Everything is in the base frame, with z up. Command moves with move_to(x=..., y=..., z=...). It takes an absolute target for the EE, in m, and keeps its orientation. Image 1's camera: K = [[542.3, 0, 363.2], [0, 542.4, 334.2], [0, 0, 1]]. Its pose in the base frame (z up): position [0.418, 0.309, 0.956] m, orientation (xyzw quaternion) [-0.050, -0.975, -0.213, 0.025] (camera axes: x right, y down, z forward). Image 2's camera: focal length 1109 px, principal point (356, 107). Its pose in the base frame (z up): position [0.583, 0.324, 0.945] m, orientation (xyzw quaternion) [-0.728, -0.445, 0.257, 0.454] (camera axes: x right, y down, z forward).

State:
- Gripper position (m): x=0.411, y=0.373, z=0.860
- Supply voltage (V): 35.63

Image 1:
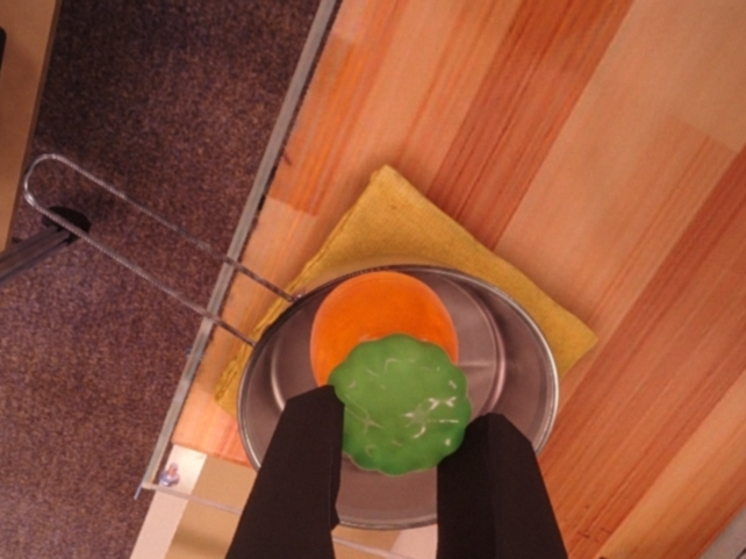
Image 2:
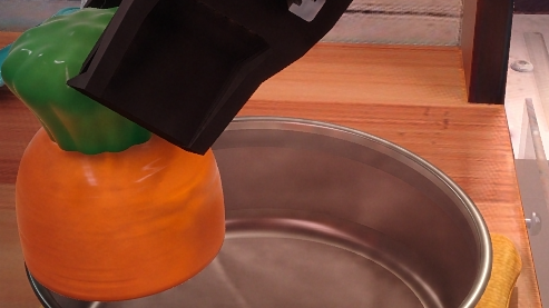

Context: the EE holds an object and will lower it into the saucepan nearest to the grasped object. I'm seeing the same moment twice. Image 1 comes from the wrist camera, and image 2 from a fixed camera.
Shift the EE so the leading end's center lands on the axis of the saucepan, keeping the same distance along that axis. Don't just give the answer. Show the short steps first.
Now at x=0.411, y=0.373, z=0.860
Move by x=-0.004, y=0.030, z=0.000
x: 0.411 - 0.004 = 0.407
y: 0.373 + 0.030 = 0.403
z: 0.860 + 0.000 = 0.860
Final answer: move_to(x=0.407, y=0.403, z=0.860)

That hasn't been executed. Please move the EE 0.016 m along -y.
move_to(x=0.411, y=0.357, z=0.860)
